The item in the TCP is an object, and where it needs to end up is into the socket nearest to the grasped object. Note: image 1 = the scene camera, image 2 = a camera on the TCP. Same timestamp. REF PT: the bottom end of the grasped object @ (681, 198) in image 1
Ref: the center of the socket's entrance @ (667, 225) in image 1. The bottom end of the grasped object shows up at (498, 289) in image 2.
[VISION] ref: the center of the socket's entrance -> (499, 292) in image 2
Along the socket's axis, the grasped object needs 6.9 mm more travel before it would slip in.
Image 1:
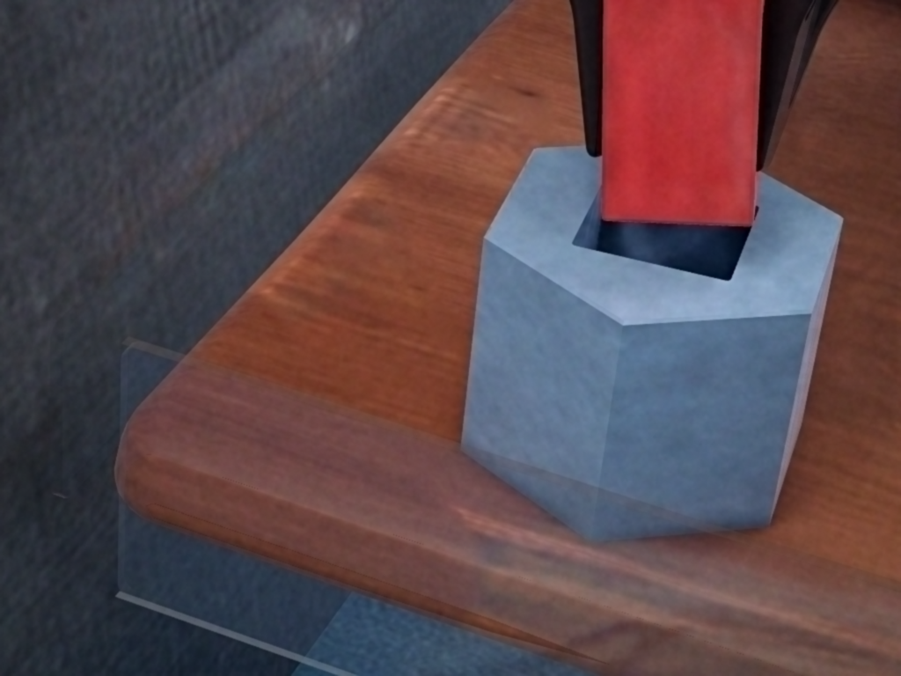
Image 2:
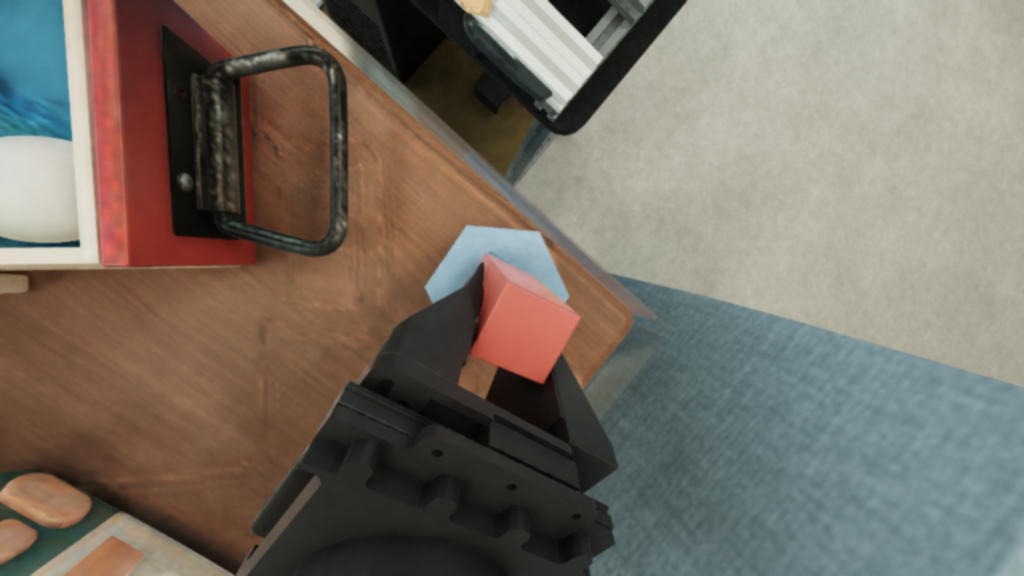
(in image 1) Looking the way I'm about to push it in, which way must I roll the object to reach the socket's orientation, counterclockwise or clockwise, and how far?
Clockwise, 8°.
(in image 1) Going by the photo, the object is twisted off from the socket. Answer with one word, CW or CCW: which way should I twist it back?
CW
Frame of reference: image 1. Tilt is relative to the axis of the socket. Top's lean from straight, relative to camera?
9° away from the camera.
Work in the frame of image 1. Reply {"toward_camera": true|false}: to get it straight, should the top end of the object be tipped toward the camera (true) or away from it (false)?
{"toward_camera": true}
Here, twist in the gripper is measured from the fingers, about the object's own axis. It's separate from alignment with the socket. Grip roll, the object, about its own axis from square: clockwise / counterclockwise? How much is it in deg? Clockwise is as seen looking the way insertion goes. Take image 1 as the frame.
Counterclockwise, 8°
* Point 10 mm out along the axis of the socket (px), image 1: (674, 181)
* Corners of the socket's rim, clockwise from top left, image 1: (607, 172), (759, 206), (730, 281), (571, 244)
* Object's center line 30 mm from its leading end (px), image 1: (685, 51)
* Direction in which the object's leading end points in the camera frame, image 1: [0.02, 0.91, 0.42]
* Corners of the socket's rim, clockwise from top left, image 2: (490, 249), (540, 284), (508, 333), (456, 299)
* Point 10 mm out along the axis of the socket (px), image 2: (501, 293)
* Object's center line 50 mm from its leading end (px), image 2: (519, 325)
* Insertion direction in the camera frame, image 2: [-0.15, -0.06, 0.99]
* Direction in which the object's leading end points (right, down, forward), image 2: [-0.19, -0.25, 0.95]
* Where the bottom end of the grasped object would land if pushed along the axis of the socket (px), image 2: (496, 288)
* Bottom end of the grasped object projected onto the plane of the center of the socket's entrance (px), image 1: (676, 228)
